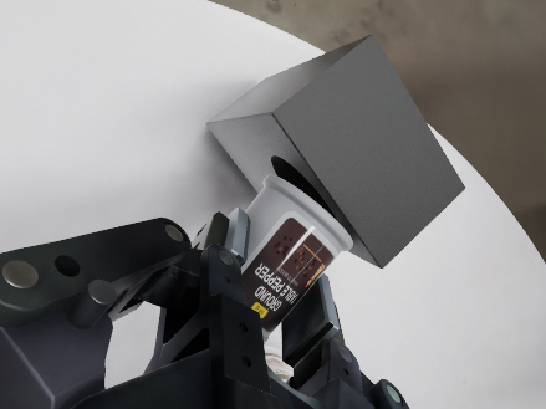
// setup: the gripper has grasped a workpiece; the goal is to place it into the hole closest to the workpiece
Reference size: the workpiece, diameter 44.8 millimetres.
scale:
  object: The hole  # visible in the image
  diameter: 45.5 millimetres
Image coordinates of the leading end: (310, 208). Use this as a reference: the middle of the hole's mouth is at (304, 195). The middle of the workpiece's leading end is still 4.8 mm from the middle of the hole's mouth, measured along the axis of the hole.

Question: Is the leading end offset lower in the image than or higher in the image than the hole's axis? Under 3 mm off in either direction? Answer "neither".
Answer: lower
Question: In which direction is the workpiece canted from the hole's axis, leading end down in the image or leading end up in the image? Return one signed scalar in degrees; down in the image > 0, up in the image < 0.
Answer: -9
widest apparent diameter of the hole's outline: 103 px
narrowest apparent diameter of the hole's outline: 23 px
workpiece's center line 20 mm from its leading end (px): (278, 247)
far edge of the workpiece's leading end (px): (303, 213)
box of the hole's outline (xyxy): [271, 155, 340, 235]
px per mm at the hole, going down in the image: 2.3
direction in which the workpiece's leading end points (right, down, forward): [0.64, -0.74, 0.21]
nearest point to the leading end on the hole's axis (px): (296, 202)
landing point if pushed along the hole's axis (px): (319, 201)
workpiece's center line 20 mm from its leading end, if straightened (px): (273, 241)
